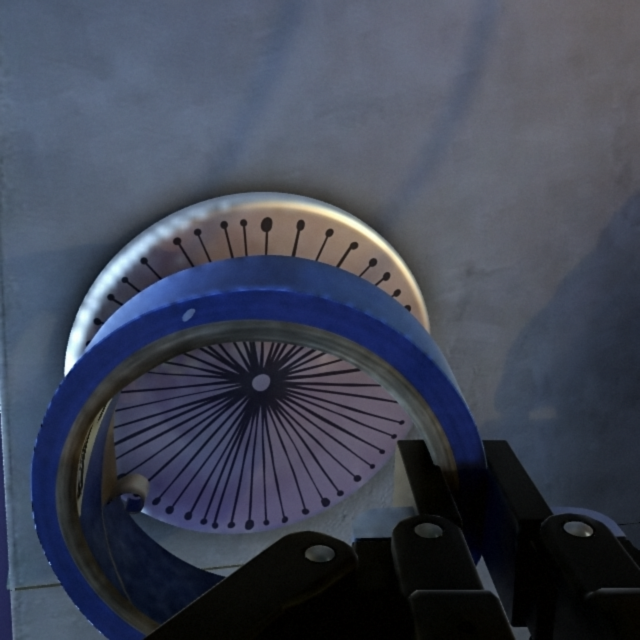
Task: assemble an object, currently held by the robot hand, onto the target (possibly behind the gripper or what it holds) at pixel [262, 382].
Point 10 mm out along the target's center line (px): (270, 399)
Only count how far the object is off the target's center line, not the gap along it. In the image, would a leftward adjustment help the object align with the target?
No
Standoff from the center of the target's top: 35 mm
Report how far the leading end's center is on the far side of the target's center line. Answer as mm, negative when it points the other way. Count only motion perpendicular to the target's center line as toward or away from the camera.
-2
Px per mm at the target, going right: 3.6
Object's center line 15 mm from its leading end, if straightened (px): (282, 487)
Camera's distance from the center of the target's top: 20.9 cm
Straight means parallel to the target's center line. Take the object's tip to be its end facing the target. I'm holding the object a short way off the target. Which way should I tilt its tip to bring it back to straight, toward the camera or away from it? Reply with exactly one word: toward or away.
toward
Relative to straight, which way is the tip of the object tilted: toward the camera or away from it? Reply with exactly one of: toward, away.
away
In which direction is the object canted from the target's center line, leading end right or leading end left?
Right
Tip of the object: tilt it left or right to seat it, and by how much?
Left by 13°
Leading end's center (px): (267, 450)
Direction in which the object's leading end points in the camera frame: [-0.02, -0.34, 0.94]
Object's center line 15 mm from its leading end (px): (264, 486)
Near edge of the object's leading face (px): (191, 265)
